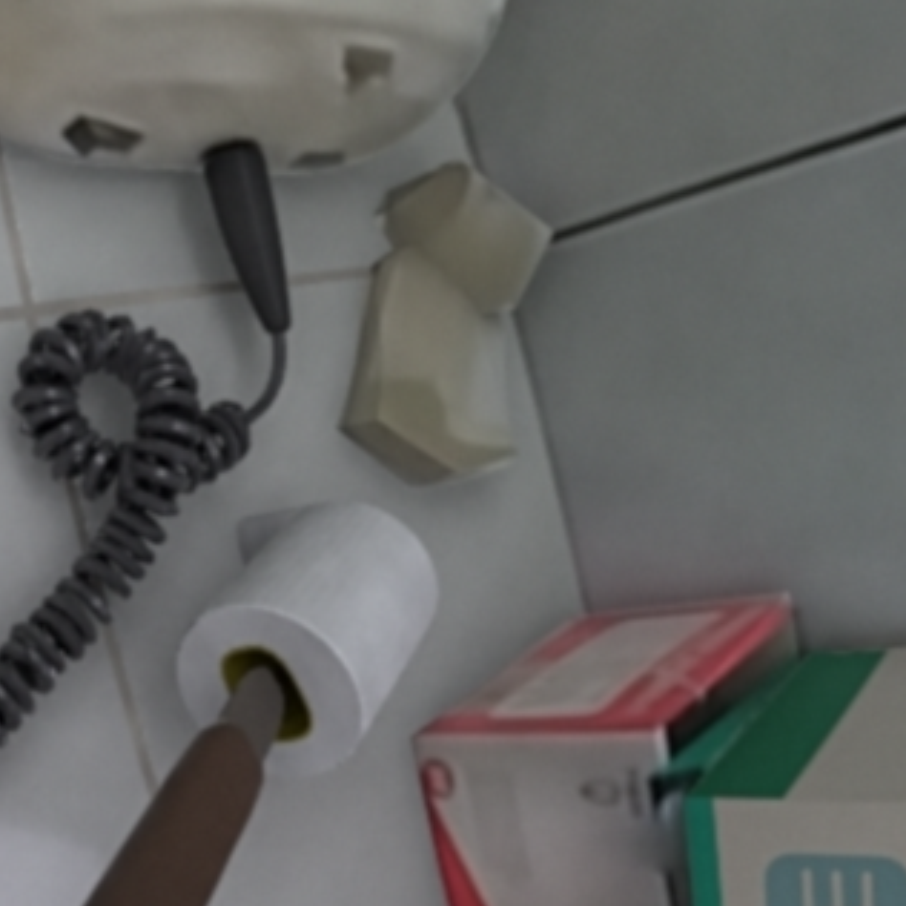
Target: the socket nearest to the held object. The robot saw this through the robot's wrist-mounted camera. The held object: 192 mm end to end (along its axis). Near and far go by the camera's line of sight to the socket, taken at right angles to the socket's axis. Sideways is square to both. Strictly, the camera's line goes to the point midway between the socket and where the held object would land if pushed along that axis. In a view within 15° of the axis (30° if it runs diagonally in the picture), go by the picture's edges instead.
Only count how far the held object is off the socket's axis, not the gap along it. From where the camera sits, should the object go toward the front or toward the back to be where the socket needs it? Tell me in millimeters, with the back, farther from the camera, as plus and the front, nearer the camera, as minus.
+6 mm
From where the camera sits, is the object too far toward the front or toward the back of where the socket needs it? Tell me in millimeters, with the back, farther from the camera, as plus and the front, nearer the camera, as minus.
-6 mm
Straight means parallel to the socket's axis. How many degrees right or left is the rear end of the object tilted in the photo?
5° right.
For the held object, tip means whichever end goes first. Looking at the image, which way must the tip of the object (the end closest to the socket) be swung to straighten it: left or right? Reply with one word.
right
